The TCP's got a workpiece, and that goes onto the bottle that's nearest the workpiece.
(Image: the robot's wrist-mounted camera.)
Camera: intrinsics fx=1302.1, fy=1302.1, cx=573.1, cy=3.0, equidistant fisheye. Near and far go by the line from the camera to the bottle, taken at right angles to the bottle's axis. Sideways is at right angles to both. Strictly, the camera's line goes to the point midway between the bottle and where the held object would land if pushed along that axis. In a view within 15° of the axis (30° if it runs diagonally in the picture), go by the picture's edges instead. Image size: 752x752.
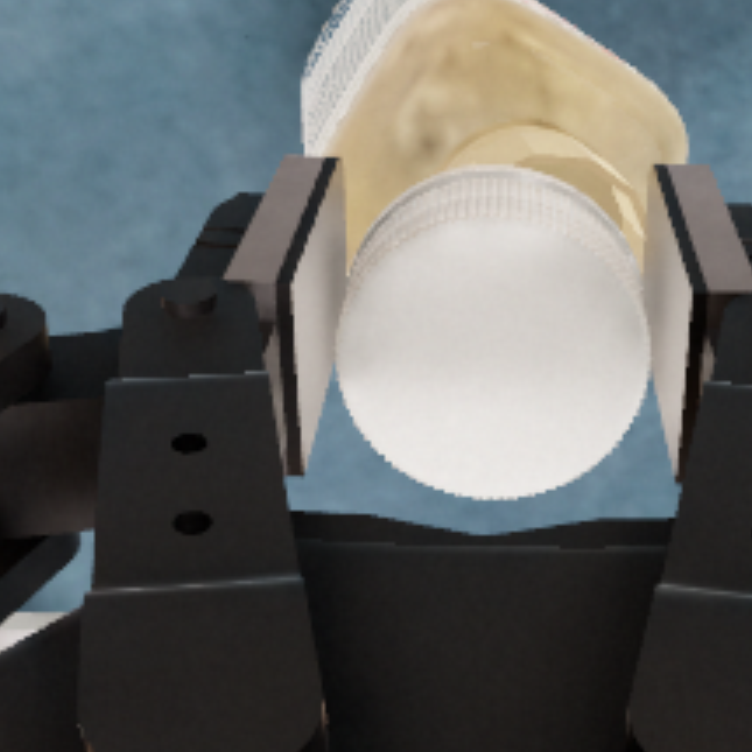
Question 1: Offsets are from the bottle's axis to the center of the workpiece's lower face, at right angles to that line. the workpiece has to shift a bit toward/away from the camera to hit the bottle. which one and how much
away, 7 mm
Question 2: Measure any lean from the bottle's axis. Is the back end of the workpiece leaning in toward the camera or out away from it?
toward
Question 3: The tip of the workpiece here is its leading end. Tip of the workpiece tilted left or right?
Right
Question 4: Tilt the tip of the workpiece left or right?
Left
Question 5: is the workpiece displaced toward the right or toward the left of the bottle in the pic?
toward the left
